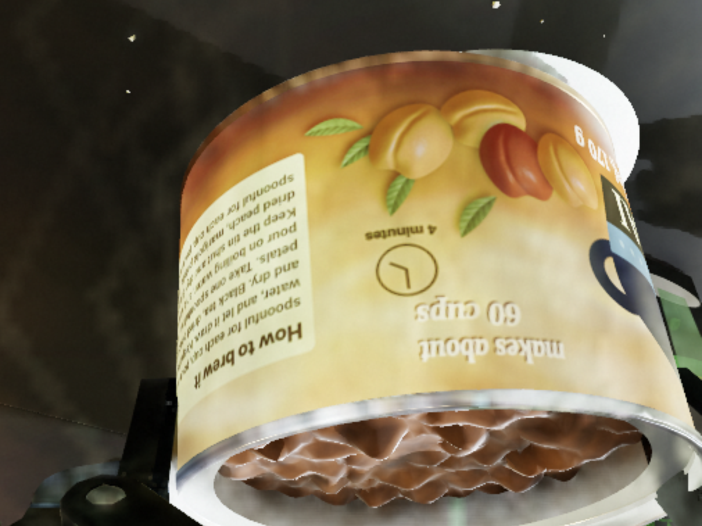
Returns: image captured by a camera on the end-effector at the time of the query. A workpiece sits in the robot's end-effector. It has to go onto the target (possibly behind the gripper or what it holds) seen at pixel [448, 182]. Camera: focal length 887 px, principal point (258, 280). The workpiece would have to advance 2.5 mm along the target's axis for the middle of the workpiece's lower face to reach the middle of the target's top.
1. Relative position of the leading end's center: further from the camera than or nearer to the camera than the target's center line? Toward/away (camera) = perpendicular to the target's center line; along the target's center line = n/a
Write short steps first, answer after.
Leading end at (391, 205), target at (448, 182)
Gap along the axis ≈ 2.5 mm
Pushed straight on, it lands at (390, 195)
Its miss has a component of 3.3 px further from the camera
Scale that way ≈ 2.91 px/mm
Offset = 3.3 / 2.91 = 1.1 mm
Answer: Further
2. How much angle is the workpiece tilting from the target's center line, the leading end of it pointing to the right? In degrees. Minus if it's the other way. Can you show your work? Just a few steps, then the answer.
Leading end at (391, 205)
50 mm back along its center line: (421, 442)
If it were straight, that would be at (423, 443)
The difference has a component of 2.4 px to the left
At about 5.9 px/mm, that's 2.4 / 5.9 = 0.4 mm
Its tail end leans asin(0.4 / 50) = 0° that way
Answer: 0
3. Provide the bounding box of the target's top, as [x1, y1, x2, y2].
[268, 51, 639, 275]
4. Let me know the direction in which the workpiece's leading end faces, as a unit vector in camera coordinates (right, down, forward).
[-0.02, -0.86, 0.52]
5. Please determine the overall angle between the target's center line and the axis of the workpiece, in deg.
1°
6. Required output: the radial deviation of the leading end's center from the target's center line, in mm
11.7 mm
